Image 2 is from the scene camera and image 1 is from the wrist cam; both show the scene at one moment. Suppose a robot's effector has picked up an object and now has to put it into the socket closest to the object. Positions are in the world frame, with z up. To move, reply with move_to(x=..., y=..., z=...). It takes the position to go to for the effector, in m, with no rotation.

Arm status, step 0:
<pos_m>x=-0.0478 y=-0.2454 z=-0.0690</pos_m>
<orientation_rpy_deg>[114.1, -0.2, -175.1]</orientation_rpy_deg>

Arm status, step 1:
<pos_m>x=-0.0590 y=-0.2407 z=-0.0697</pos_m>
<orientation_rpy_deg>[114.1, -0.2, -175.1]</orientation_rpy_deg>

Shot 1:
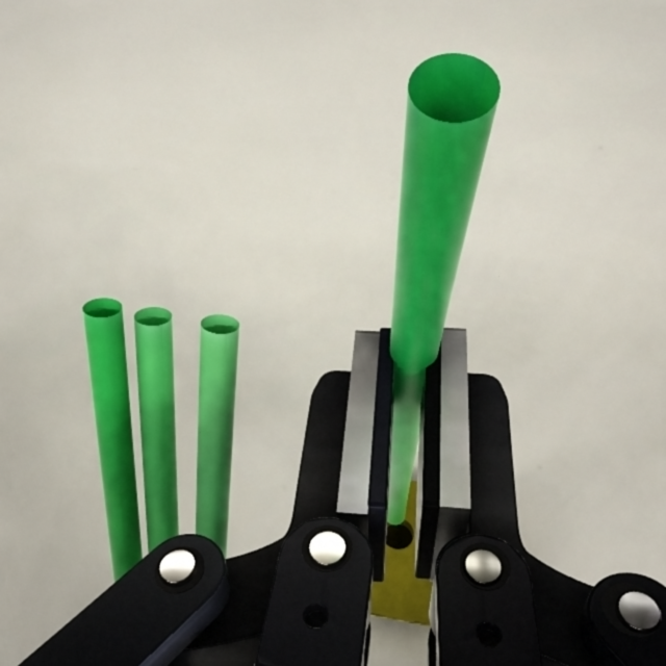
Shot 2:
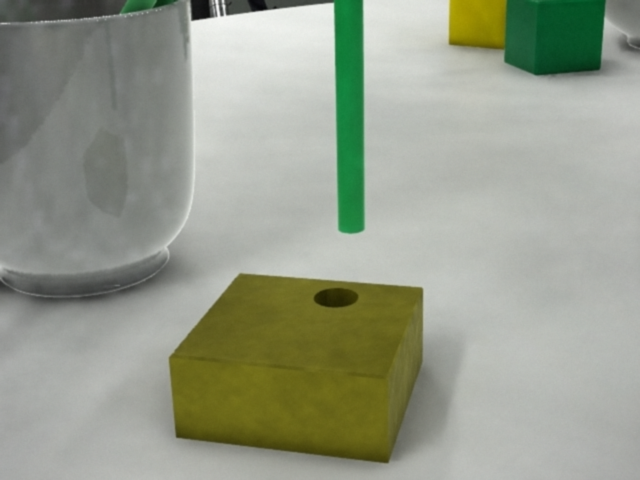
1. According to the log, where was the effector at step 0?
x=-0.0478 y=-0.2454 z=-0.0690
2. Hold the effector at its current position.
move_to(x=-0.0590, y=-0.2407, z=-0.0697)
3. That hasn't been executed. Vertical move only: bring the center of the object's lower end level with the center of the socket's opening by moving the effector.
move_to(x=-0.0590, y=-0.2407, z=-0.0901)
